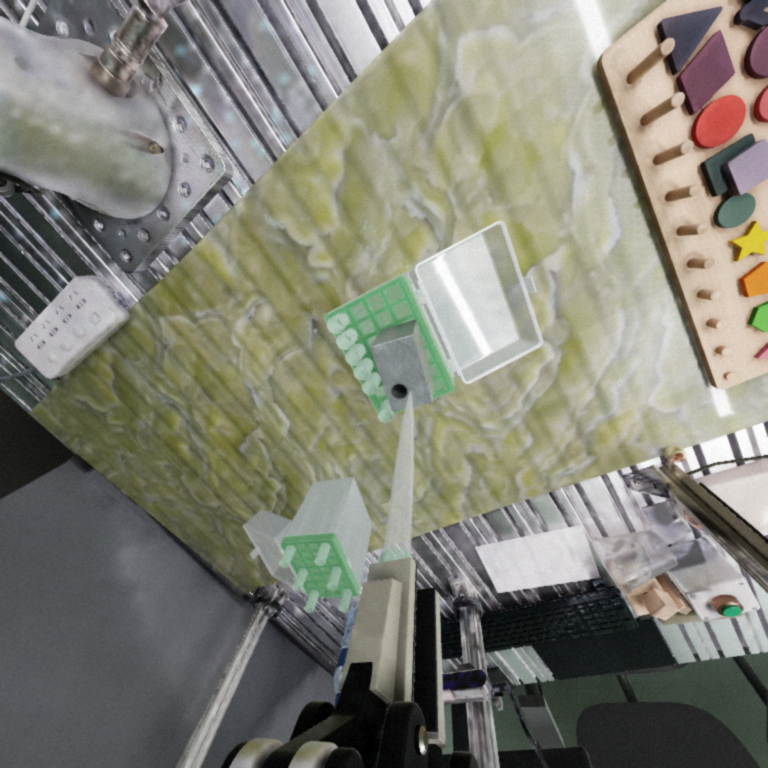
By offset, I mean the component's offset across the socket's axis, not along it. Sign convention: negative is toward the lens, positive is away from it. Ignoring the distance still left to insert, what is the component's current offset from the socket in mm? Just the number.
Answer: -6
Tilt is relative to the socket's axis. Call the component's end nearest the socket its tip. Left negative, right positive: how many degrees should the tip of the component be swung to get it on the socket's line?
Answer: 2°
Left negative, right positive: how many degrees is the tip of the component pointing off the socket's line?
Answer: -2°
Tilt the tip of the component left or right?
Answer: Right
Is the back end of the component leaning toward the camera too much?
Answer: No
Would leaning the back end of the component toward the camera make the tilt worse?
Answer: No
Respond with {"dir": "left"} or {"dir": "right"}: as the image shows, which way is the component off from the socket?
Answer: {"dir": "right"}
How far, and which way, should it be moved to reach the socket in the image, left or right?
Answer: 9 mm left
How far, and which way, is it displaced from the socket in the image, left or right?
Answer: 9 mm right
